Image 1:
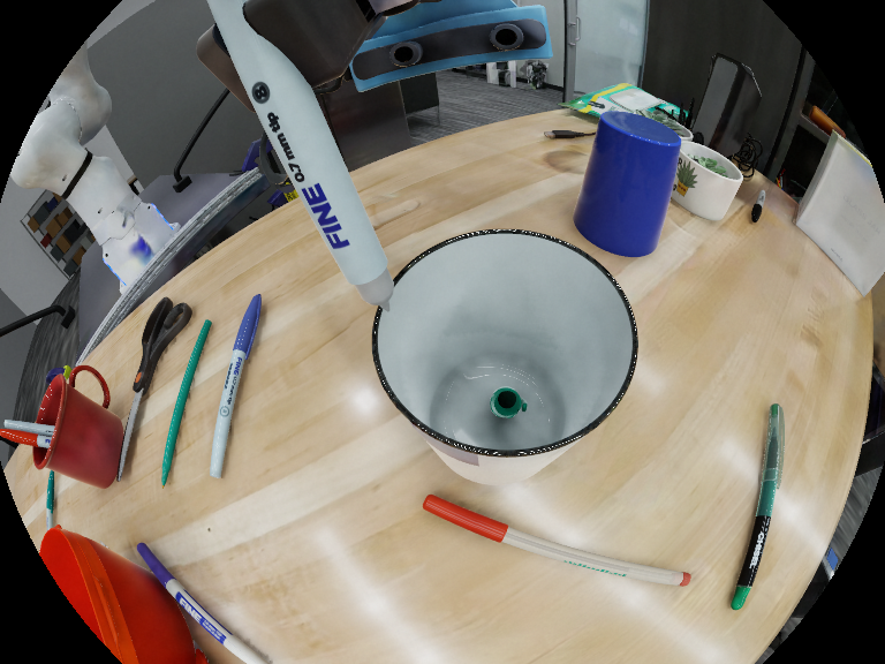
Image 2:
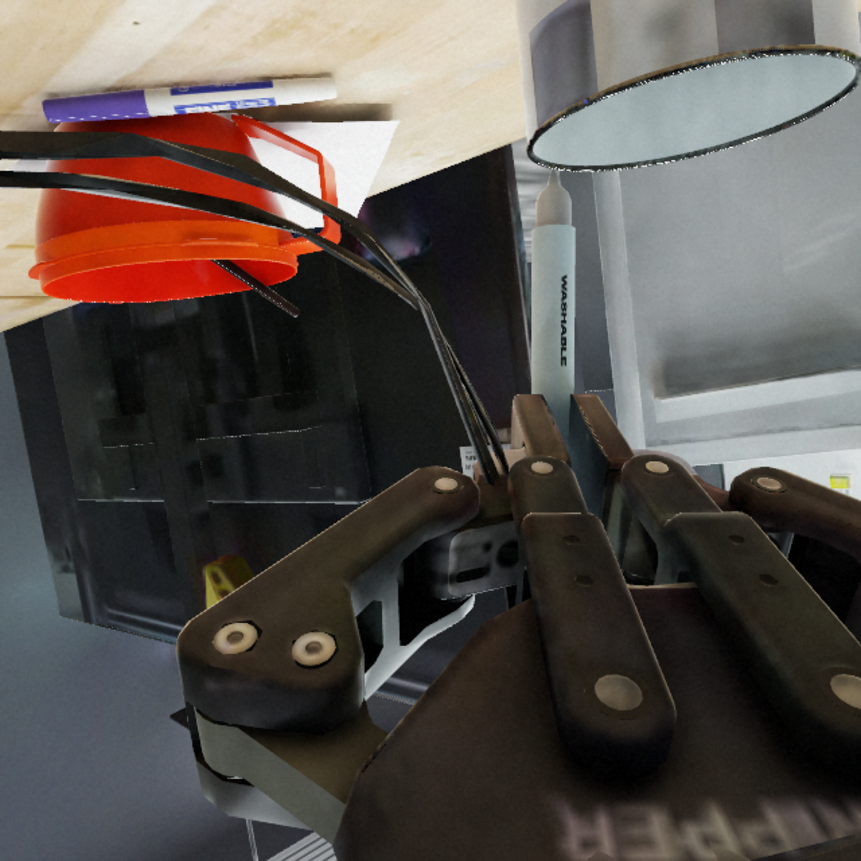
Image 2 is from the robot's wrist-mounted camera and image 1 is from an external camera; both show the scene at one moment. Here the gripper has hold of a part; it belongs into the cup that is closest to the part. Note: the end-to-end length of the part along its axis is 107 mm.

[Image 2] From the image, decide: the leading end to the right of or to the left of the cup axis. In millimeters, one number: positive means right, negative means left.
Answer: -30.4
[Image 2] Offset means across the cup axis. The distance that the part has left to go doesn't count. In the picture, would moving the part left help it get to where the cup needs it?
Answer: No
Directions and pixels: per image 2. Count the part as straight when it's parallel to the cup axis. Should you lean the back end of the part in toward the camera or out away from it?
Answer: away
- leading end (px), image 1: (388, 310)
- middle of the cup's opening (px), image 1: (507, 316)
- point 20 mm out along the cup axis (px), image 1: (510, 261)
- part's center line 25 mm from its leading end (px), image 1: (347, 233)
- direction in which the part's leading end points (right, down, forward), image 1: [0.23, 0.61, 0.76]
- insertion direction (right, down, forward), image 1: [0.12, 0.55, 0.83]
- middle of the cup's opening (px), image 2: (681, 124)
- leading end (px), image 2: (553, 169)
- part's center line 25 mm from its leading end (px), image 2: (552, 271)
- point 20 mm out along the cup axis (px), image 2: (688, 210)
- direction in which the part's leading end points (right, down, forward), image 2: [0.00, -1.00, -0.04]
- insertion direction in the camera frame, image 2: [-0.12, -0.99, -0.10]
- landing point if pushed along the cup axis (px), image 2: (551, 147)
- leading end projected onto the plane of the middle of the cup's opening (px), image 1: (393, 322)
